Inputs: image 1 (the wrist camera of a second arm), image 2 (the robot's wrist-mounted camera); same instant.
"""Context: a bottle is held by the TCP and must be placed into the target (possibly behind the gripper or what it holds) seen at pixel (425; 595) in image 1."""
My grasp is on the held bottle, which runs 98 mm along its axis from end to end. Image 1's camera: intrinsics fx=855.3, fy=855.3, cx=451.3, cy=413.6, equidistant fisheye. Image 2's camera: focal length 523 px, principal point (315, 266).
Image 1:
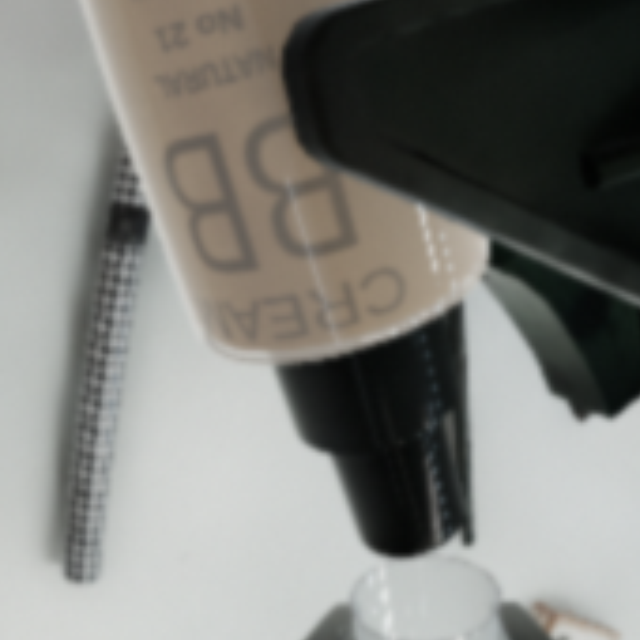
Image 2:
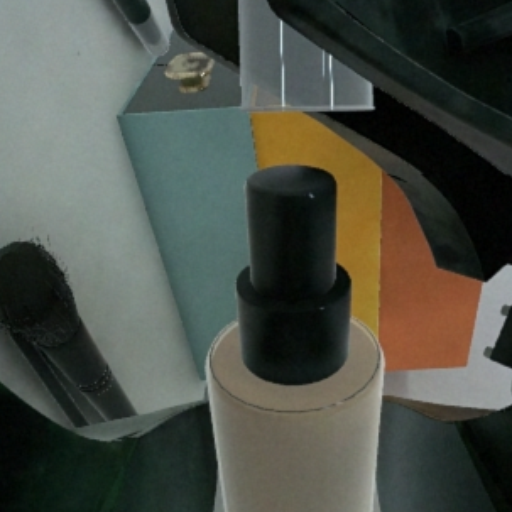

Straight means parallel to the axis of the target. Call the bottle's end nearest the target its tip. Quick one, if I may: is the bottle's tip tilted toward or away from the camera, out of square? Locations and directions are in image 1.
Away

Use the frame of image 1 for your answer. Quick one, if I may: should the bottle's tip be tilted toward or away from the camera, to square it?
Toward

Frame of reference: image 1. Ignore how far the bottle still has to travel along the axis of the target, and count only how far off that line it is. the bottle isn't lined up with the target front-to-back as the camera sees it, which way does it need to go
forward, toward the camera

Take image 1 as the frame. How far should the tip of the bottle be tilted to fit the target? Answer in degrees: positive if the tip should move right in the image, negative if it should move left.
-11°

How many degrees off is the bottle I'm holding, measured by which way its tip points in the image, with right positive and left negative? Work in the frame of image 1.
11°

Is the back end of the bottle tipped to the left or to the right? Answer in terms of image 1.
left

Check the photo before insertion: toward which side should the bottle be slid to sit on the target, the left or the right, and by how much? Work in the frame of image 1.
The right, 1.2 mm

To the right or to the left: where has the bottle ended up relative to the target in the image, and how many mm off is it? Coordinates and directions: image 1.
To the left, 1.2 mm
